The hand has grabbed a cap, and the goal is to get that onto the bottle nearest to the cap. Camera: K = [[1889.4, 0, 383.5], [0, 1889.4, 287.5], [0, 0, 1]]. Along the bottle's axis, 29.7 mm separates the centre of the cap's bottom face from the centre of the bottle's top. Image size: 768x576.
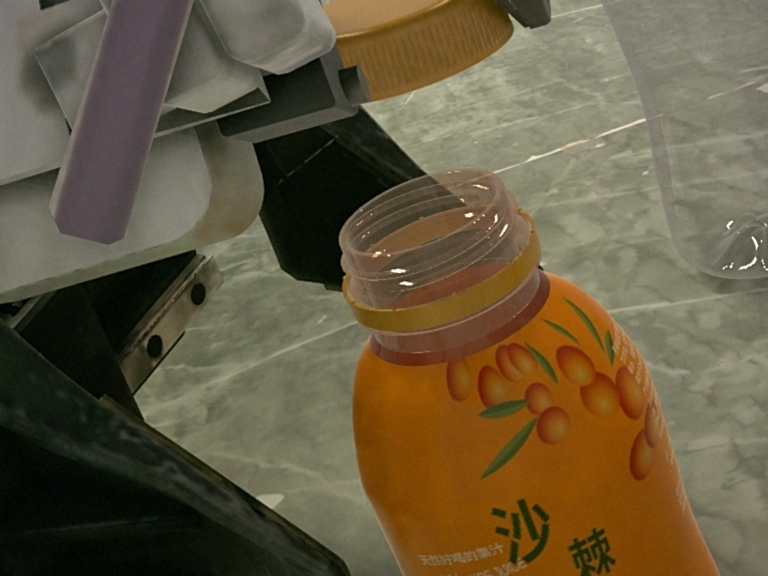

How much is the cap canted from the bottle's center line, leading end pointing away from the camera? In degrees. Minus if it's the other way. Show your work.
If it were straight, the cap would be seen about 71° from end-on
It's seen about 76° from end-on
Its upper end leans 76 - 71 = 5° further from the camera, so its leading end points nearer to the camera
So: -5

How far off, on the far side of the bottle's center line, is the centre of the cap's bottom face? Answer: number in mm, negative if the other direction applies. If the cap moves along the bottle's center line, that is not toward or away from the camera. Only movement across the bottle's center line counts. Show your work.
Leading end at (411, 62), bottle at (420, 210)
Gap along the axis ≈ 29.7 mm
Pushed straight on, it lands at (462, 198)
Its miss has a component of 3.3 px nearer to the camera
Scale that way ≈ 1.99 px/mm
Offset = 3.3 / 1.99 = 1.7 mm
So: -1.7

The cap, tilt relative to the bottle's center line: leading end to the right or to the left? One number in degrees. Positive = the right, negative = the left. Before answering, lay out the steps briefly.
Leading end at (411, 62)
10 mm back along its center line: (394, 12)
If it were straight, that would be at (393, 14)
The difference has a component of 1.5 px to the right
At about 5.37 px/mm, that's 1.5 / 5.37 = 0.3 mm
Its upper end leans asin(0.3 / 10) = 2° that way, so its leading end points to the left
So: -2

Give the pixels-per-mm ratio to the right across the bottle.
5.1
